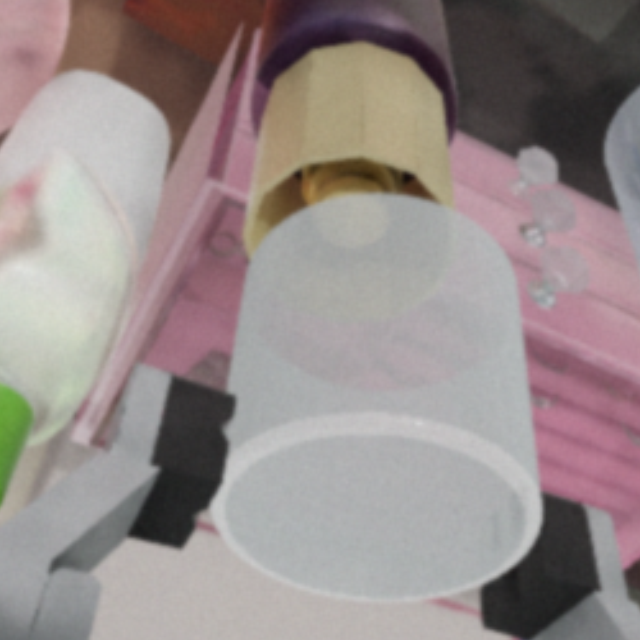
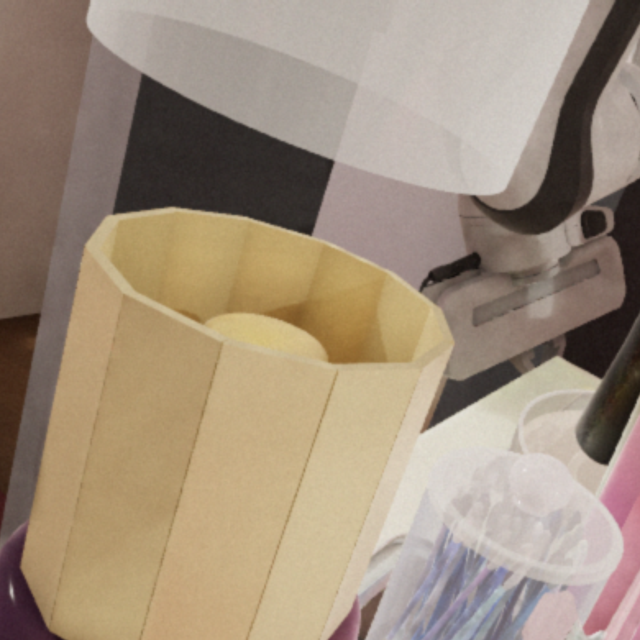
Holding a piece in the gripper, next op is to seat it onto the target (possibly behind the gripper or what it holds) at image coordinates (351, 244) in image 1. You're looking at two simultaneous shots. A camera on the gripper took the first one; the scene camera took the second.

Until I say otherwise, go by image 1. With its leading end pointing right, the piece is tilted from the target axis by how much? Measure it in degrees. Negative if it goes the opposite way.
1.9
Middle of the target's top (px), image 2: (285, 280)

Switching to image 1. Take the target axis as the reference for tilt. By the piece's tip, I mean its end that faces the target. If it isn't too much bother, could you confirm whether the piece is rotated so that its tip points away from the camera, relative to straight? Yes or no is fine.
No

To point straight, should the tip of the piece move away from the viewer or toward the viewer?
away
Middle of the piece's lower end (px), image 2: (315, 102)
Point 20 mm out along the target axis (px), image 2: (333, 119)

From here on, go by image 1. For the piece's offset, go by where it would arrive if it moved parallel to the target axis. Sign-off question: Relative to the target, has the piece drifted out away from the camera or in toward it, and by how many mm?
In toward the camera, 3.0 mm

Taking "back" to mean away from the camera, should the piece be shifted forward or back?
back
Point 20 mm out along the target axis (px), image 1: (349, 312)
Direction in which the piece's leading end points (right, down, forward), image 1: [0.05, -0.72, 0.69]

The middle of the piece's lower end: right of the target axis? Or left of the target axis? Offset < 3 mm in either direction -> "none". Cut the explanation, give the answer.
Right

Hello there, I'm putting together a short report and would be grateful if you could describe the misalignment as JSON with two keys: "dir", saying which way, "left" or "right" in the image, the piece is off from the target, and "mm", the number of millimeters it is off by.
{"dir": "right", "mm": 5.5}
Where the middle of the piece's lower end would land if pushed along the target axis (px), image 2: (270, 259)
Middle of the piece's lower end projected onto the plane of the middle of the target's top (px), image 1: (379, 232)
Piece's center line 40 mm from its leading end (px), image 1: (372, 489)
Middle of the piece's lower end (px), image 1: (380, 301)
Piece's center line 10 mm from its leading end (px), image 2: (344, 17)
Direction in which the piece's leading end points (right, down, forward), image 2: [-0.41, 0.84, 0.36]
